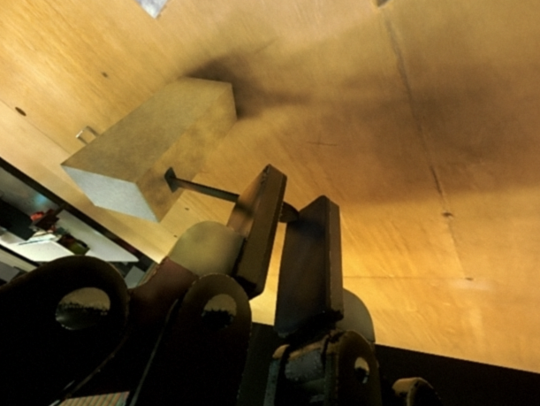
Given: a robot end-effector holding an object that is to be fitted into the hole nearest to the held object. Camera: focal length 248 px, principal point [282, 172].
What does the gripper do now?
Tilt the object's back end 2° toward the top of the picture and 4° to the far side, pivoting on its leading end. Turn it 15° clockwise, as seen from its back end. Move the object 2.4 mm to the far side. Then push it straight in.

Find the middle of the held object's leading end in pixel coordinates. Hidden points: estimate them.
[172, 181]

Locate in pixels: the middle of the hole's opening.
[172, 180]

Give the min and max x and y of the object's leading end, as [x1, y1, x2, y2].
[167, 175, 177, 186]

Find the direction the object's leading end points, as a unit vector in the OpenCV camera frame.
[-0.93, -0.22, 0.28]

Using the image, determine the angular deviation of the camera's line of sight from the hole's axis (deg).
55°

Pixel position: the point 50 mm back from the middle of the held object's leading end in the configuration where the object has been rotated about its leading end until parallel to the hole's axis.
[289, 208]

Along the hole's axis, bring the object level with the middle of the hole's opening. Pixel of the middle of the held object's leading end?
[168, 180]

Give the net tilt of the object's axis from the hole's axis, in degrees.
5°
